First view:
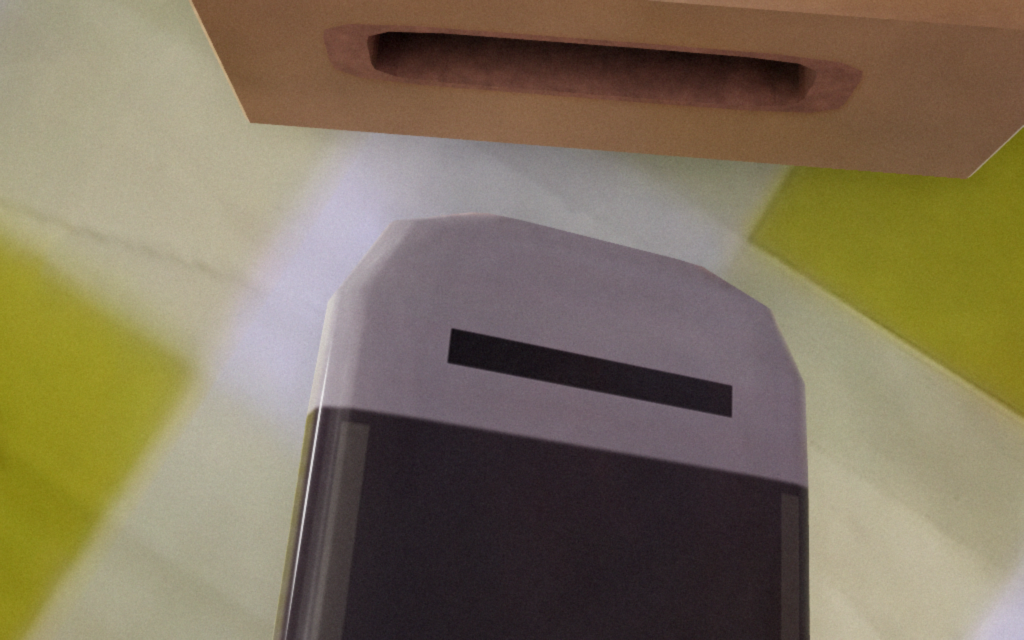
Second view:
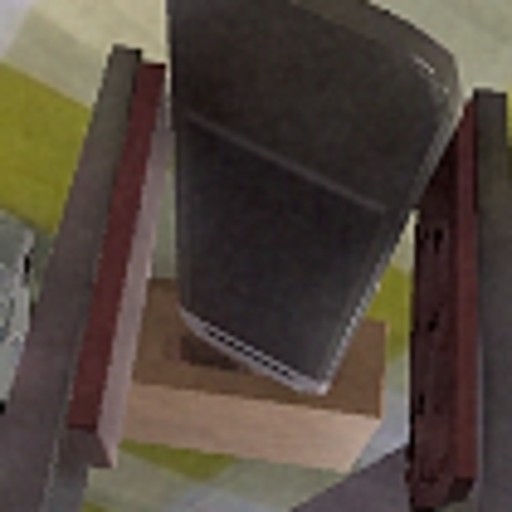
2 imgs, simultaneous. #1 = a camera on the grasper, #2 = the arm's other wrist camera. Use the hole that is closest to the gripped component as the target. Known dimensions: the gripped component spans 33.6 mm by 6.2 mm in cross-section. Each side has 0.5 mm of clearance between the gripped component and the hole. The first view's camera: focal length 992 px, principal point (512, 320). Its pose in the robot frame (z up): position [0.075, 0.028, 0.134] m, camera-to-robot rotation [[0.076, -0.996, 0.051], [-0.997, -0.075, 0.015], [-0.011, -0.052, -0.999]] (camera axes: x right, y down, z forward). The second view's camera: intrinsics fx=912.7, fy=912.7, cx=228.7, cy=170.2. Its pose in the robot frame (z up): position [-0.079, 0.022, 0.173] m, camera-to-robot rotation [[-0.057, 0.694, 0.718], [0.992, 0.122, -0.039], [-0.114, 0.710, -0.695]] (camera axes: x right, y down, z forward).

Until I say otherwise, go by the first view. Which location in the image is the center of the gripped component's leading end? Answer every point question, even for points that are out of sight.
(587, 249)
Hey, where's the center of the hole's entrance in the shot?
(589, 70)
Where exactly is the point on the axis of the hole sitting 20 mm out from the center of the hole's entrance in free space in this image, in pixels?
(575, 314)
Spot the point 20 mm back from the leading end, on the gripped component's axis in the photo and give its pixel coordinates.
(566, 548)
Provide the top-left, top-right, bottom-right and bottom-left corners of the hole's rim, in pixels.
(363, 26), (825, 62), (797, 110), (374, 77)
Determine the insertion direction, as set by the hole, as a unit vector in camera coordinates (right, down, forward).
[0.08, -0.95, 0.30]
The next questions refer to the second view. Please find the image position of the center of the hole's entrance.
(253, 357)
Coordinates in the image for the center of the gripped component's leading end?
(253, 354)
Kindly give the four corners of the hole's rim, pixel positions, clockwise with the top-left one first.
(180, 332), (329, 353), (327, 383), (175, 362)
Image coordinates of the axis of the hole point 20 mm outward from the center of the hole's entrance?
(257, 327)
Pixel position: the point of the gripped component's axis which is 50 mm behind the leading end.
(270, 262)
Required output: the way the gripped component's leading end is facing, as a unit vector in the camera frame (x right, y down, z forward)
[-0.03, 0.47, 0.88]
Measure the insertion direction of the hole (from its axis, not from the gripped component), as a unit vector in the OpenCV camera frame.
[-0.03, 0.50, 0.87]
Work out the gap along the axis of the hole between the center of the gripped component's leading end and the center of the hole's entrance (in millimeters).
16.9 mm
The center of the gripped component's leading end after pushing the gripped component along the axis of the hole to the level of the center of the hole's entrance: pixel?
(249, 379)
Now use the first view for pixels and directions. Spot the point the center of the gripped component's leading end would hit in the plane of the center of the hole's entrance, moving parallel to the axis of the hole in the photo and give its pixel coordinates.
(599, 33)
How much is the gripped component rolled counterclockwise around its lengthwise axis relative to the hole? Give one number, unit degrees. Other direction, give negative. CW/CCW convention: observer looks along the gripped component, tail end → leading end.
-21
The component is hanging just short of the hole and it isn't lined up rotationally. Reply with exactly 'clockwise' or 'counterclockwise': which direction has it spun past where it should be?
clockwise
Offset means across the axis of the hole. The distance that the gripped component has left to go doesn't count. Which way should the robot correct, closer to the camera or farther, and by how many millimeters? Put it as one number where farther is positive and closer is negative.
+5.0 mm
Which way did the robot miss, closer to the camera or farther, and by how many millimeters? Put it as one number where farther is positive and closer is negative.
-5.0 mm
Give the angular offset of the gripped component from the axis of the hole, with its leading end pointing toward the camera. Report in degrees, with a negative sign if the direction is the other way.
-1
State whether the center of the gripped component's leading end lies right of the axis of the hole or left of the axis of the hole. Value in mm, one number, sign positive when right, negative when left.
0.6
